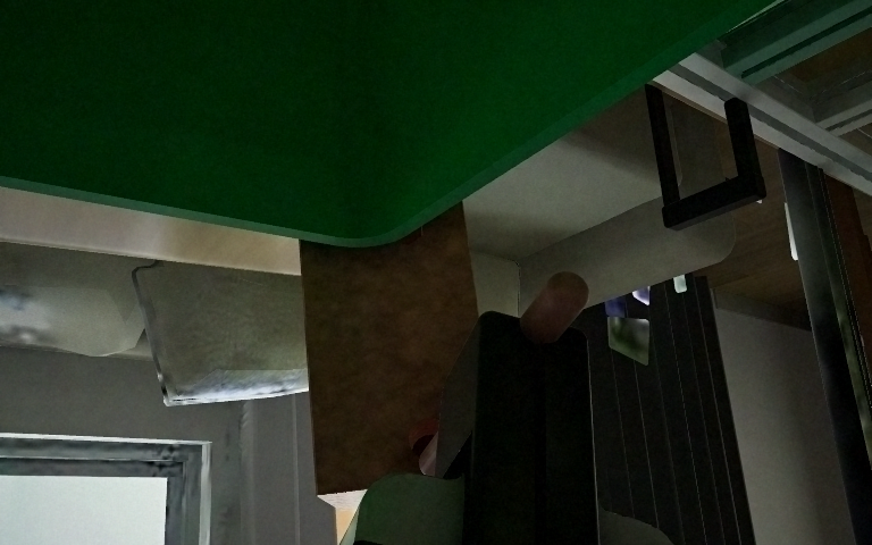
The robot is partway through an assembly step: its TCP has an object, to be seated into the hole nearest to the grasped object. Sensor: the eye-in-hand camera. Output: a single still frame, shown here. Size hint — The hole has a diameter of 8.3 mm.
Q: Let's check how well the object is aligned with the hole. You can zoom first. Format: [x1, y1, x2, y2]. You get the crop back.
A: [350, 375, 520, 545]
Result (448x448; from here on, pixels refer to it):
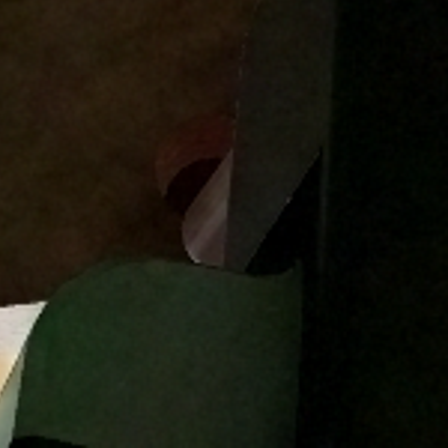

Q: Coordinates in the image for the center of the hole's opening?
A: [211, 169]

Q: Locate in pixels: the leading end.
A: [214, 241]

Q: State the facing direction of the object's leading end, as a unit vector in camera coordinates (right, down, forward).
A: [-0.28, 0.54, 0.79]

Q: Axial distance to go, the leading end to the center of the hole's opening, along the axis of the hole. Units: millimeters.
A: Unclear when looking along the axis: about 0 to 16 mm. A side view would settle it.

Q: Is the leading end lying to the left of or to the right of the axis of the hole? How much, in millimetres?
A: 0 mm

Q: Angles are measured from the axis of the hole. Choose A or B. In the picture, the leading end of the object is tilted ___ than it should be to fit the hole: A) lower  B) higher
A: A

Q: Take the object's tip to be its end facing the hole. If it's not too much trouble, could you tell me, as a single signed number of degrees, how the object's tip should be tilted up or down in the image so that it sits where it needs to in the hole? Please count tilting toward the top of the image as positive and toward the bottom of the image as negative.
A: +14°

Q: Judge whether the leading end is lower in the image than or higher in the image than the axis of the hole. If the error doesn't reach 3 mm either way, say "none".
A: Lower

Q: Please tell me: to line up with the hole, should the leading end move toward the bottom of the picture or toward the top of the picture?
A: Up

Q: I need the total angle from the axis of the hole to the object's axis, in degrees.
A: 22°
